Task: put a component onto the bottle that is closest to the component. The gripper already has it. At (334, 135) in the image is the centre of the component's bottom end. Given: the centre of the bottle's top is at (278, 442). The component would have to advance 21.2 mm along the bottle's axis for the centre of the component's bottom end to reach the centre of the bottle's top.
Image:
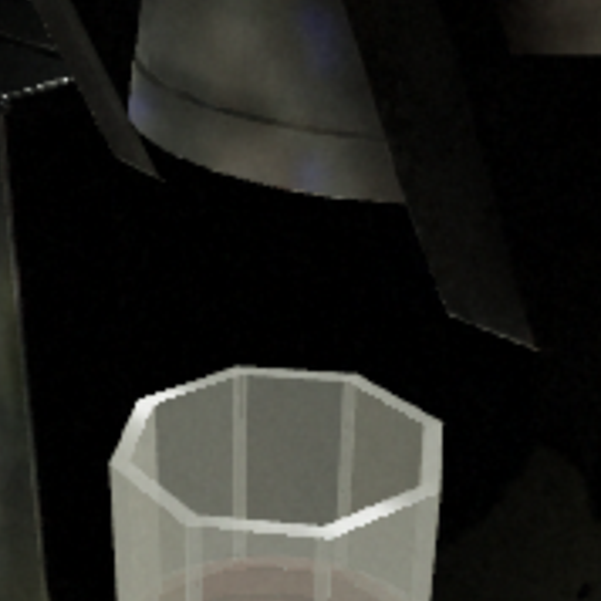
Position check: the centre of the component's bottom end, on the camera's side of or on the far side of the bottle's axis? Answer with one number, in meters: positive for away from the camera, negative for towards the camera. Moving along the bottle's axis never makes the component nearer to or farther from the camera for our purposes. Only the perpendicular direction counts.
0.0096
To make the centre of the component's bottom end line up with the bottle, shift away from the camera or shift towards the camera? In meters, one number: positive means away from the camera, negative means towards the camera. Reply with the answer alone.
-0.0096
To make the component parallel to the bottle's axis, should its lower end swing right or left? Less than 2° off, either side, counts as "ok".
right
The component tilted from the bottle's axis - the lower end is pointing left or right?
left
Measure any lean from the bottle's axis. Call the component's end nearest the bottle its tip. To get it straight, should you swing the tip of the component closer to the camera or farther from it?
farther
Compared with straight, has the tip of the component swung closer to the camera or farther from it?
closer
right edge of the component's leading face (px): (550, 159)
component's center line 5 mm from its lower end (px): (345, 68)
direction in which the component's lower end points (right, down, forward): [-0.07, 0.87, 0.48]
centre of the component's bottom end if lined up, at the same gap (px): (282, 177)
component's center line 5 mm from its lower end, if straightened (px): (337, 68)
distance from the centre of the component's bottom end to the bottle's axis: 0.0103 m
